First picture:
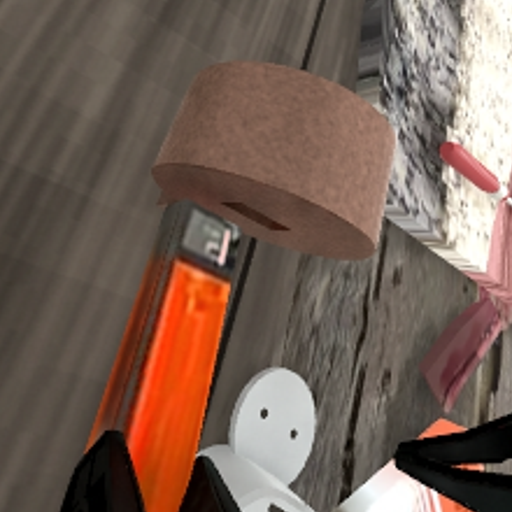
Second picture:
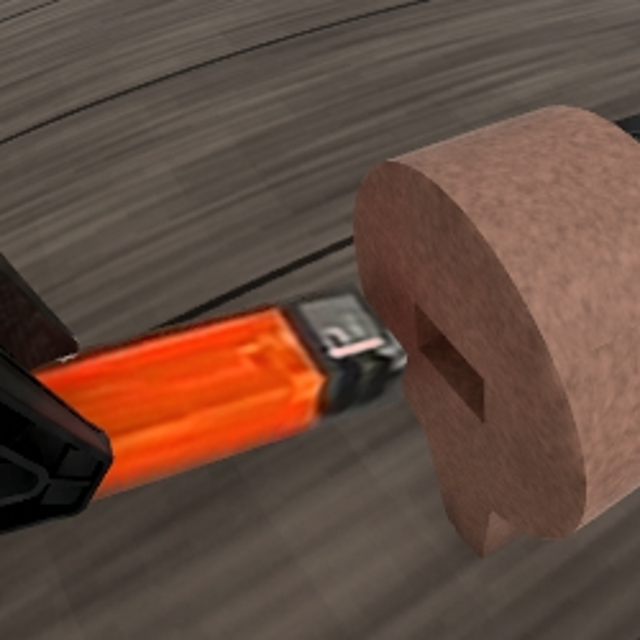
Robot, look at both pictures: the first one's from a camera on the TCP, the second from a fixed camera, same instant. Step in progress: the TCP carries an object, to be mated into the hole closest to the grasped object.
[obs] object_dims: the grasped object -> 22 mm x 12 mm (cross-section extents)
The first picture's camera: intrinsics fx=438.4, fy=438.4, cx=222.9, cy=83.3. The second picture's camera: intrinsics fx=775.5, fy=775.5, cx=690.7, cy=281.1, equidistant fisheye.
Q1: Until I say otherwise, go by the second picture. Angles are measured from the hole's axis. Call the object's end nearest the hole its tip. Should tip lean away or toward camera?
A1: toward
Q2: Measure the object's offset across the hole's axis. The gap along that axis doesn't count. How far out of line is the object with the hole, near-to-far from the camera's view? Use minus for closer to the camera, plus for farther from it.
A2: +13.3 mm
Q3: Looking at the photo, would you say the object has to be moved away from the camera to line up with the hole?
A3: No
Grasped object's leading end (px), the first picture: (203, 217)
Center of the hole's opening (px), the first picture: (256, 216)
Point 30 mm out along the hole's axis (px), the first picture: (225, 313)
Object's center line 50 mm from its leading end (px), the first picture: (153, 409)
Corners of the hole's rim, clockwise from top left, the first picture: (219, 202), (240, 202), (294, 231), (270, 229)
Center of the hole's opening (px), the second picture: (448, 362)
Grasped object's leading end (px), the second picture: (375, 340)
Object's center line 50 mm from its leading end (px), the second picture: (128, 410)
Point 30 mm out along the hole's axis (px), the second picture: (304, 438)
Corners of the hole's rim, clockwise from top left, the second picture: (414, 300), (484, 380), (485, 425), (418, 347)
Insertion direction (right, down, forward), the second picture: [0.69, -0.38, 0.62]
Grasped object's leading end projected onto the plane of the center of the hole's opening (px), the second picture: (405, 325)
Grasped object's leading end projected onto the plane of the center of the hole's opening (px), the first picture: (211, 196)
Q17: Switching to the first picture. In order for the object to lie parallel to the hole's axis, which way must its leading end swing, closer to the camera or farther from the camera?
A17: Closer
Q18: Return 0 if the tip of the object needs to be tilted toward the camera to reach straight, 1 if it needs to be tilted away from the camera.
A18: 0
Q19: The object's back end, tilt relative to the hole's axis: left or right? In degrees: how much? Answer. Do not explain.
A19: Right, 6°
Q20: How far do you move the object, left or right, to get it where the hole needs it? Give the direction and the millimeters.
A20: 15.8 mm right
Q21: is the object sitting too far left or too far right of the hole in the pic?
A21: too far left
